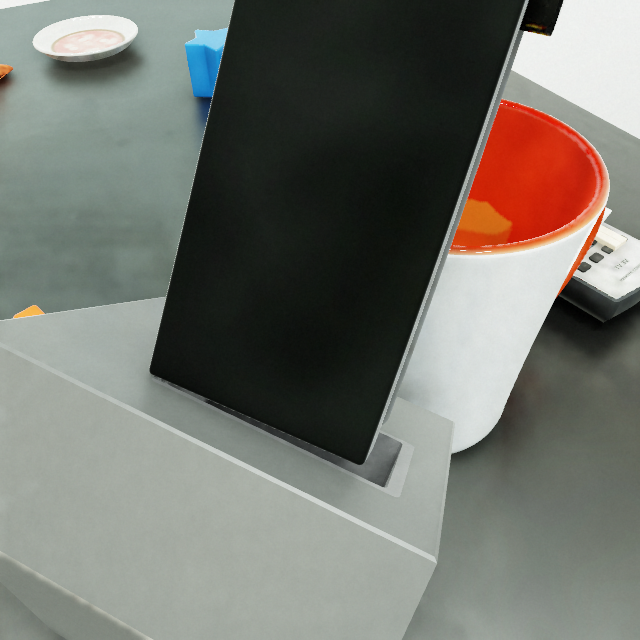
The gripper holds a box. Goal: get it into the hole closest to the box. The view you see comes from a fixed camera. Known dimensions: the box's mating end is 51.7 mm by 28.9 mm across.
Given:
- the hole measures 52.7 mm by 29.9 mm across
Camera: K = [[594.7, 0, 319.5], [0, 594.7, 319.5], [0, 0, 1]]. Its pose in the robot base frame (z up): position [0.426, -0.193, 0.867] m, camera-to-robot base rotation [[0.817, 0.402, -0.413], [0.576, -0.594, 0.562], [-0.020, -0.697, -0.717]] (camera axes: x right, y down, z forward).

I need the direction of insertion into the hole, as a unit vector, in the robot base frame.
[0.00, -0.64, -0.77]

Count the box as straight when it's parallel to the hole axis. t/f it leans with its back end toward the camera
true

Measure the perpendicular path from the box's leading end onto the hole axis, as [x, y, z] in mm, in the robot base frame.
[4.7, 2.0, -1.6]

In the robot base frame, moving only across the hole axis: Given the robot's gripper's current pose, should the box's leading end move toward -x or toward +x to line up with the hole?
+x

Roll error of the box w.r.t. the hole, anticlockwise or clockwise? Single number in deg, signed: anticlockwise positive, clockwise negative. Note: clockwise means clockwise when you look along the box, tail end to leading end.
-1

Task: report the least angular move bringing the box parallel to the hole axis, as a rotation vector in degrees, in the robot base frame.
[-5, 1, -1]

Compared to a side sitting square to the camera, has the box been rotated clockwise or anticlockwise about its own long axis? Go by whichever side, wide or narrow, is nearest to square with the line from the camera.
Clockwise
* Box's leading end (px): [273, 400]
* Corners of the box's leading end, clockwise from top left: [144, 375], [206, 347], [388, 422], [361, 469]
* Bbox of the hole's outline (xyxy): [164, 359, 403, 489]
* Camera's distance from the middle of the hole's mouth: 14.1 cm
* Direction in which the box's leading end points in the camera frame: [-0.29, 0.92, 0.26]
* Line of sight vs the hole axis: 69°
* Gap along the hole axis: 1.9 mm
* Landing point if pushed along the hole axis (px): [270, 407]
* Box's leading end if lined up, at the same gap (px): [294, 407]
